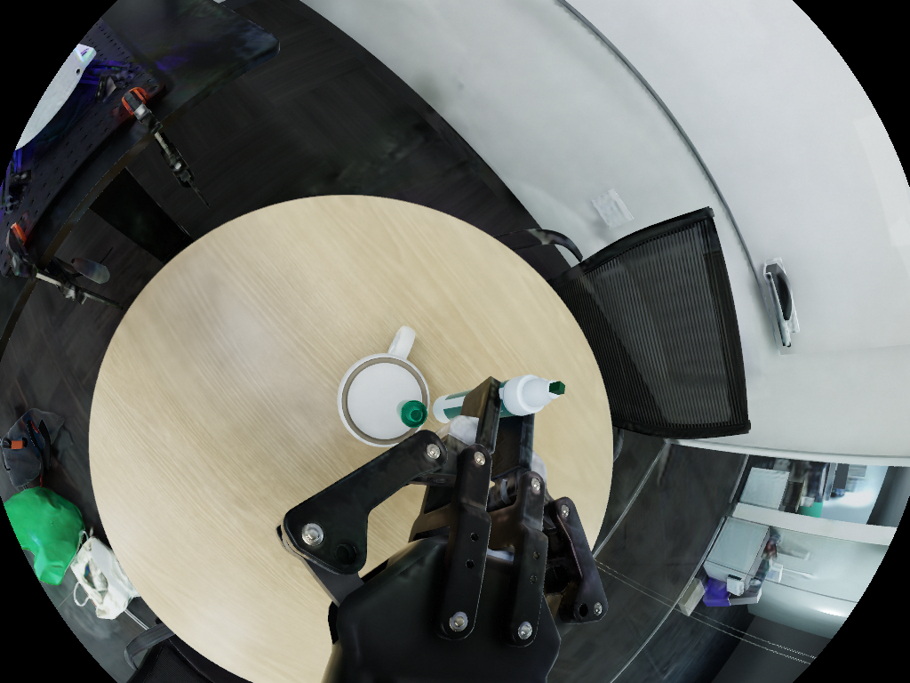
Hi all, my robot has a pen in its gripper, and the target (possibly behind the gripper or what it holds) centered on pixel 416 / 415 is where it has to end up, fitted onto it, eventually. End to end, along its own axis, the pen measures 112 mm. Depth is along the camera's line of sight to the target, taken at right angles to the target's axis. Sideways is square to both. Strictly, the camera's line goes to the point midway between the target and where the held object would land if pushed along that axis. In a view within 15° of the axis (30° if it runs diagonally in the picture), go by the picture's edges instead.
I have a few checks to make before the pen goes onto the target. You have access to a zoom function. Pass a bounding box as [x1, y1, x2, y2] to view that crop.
[380, 350, 490, 460]
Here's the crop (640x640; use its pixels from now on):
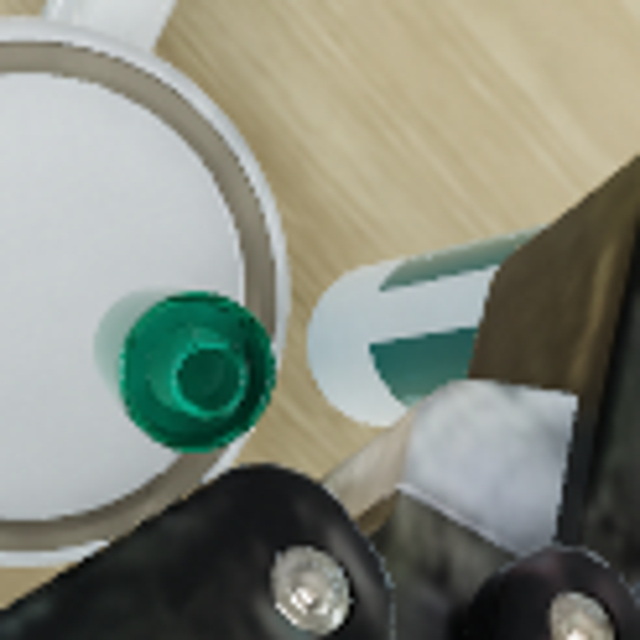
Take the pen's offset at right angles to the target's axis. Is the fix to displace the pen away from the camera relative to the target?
No
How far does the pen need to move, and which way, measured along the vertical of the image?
11.0 mm toward the bottom
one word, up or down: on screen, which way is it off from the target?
up
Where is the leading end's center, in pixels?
[381, 345]
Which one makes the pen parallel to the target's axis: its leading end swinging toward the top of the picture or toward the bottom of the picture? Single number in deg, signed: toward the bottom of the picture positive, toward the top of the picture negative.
-11
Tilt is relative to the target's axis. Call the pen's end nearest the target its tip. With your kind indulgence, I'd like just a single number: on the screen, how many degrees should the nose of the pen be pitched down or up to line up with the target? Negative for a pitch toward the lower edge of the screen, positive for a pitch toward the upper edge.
+11°
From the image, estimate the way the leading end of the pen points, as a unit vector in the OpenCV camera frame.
[-0.41, 0.25, 0.88]
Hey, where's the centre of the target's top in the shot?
[209, 378]
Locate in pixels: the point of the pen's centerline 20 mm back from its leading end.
[456, 333]
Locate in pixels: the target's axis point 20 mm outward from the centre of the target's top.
[260, 405]
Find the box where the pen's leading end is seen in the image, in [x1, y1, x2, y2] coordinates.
[305, 265, 454, 426]
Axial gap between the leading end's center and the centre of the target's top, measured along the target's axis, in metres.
0.0046 m
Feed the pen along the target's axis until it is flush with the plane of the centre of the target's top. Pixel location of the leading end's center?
[367, 341]
